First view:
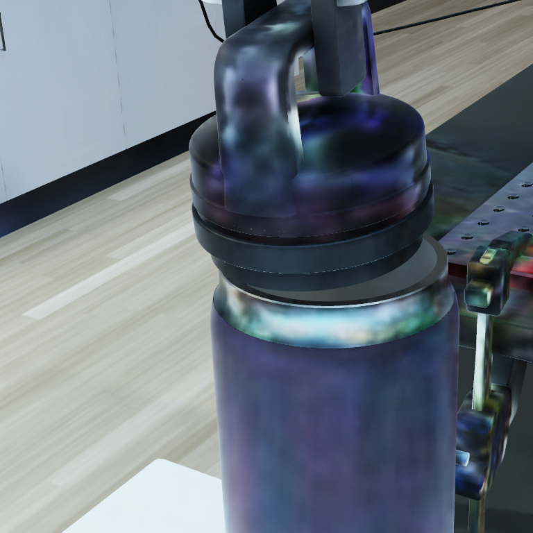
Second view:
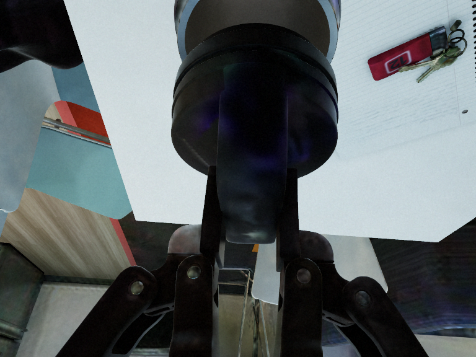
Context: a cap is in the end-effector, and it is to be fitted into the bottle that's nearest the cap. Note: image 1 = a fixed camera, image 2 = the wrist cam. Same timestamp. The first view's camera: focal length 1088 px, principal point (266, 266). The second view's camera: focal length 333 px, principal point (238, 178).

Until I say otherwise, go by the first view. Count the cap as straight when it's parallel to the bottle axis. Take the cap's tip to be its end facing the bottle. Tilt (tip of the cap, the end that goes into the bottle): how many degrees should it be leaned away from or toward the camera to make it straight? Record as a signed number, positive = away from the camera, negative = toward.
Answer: -5°

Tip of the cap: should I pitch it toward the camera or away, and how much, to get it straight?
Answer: Toward, 5°

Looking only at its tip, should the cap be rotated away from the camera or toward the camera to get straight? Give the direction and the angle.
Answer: Toward the camera, 5°

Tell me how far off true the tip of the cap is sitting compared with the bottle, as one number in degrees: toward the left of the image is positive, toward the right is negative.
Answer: -3°

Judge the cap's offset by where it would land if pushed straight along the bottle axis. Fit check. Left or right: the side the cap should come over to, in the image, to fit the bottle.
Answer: Right

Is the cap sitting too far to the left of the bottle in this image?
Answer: Yes

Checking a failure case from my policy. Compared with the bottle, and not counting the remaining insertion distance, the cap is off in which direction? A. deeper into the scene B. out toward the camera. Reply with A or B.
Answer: B

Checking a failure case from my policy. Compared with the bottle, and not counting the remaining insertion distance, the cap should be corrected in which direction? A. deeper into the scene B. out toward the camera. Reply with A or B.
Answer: A
